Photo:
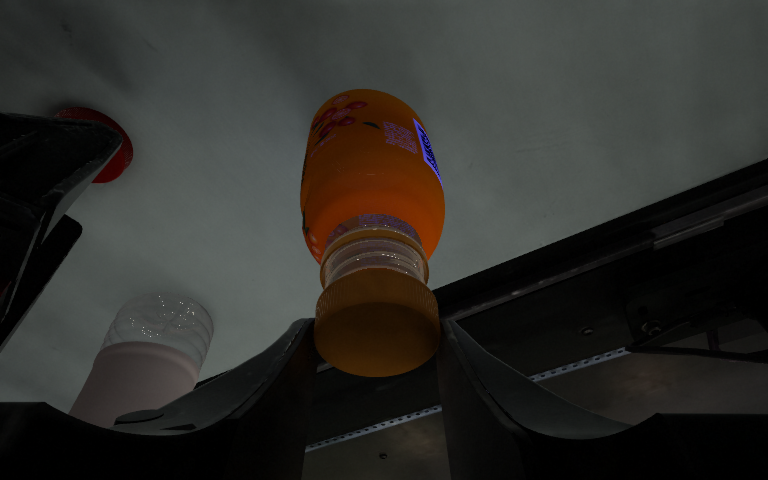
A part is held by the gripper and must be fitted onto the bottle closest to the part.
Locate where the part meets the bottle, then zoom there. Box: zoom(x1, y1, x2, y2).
zoom(270, 250, 450, 430)
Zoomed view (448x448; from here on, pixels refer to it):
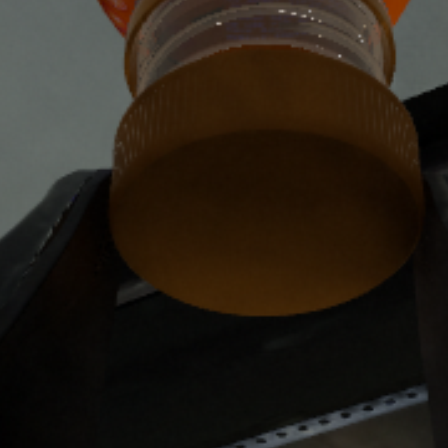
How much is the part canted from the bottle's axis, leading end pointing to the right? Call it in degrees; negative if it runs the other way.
1
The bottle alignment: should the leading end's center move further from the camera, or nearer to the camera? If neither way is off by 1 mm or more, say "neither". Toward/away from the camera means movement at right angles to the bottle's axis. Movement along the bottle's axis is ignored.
Further
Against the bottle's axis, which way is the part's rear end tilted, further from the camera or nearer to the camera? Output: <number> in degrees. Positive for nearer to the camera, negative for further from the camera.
0
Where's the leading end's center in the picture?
(266, 156)
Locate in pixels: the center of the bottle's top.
(262, 125)
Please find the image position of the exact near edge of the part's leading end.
(262, 47)
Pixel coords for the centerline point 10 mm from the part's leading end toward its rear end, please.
(267, 219)
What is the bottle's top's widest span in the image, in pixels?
240 px
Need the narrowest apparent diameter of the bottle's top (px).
161 px
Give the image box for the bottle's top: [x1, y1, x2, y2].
[142, 39, 382, 199]
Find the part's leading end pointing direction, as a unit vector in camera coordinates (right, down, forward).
[-0.02, -0.65, 0.76]
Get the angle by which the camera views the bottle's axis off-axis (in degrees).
48°
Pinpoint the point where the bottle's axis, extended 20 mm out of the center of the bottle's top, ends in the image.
(266, 246)
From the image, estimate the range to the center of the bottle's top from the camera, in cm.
15.2 cm
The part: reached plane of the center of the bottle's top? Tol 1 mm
No
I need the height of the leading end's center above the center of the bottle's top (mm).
8.3 mm
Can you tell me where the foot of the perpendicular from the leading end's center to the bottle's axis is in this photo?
(264, 172)
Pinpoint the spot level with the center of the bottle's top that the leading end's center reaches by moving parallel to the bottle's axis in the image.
(264, 109)
